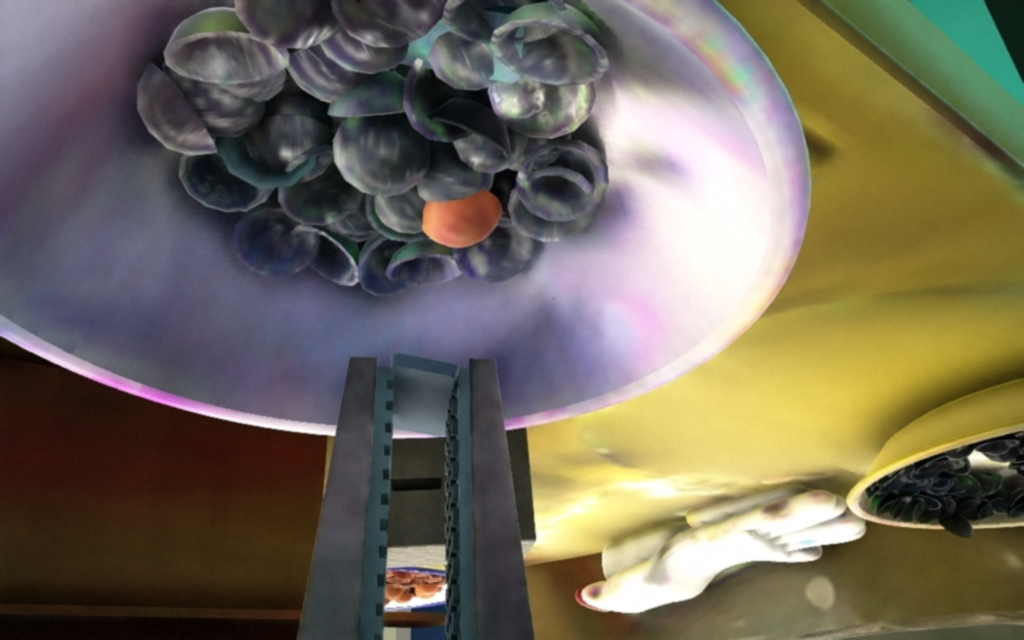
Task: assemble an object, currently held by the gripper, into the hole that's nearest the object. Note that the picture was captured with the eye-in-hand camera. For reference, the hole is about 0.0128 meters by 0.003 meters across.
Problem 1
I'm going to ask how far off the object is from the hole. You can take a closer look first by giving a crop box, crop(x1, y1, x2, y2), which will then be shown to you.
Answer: crop(340, 330, 530, 520)
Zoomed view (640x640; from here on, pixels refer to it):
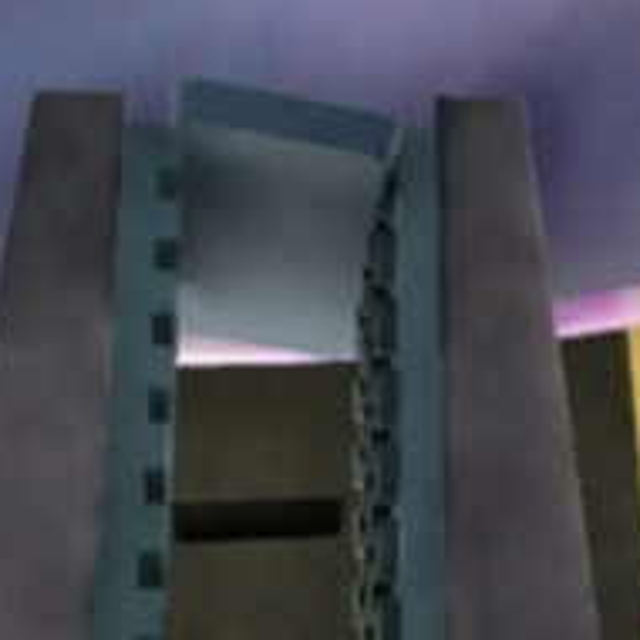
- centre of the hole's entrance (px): (258, 519)
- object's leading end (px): (262, 331)
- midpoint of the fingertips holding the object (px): (272, 259)
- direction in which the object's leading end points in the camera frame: [-0.14, 0.45, 0.88]
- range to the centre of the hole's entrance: 19.4 cm
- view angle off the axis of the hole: 16°
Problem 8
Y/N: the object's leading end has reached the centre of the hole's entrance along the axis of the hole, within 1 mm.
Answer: no
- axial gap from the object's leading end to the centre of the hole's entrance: 31.9 mm
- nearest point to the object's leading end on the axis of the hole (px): (261, 380)
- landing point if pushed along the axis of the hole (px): (259, 477)
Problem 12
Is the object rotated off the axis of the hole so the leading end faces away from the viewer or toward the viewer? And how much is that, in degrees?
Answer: away, 1°
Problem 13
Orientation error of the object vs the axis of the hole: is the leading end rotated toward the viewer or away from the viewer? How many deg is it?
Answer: away, 1°
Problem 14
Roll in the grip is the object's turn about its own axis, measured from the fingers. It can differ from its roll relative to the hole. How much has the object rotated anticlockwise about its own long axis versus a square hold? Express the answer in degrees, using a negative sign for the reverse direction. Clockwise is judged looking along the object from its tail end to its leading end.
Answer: -10
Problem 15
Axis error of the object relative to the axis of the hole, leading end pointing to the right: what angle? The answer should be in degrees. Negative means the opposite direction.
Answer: -1
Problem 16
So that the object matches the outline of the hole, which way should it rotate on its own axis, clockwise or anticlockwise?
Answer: anticlockwise
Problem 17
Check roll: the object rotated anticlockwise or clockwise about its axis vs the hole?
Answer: clockwise
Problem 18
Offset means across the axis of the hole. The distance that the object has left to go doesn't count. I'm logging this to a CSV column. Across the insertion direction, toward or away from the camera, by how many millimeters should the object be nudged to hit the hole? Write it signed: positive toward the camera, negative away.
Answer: 3.2
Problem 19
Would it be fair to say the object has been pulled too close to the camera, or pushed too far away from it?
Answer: pushed
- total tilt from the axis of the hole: 2°
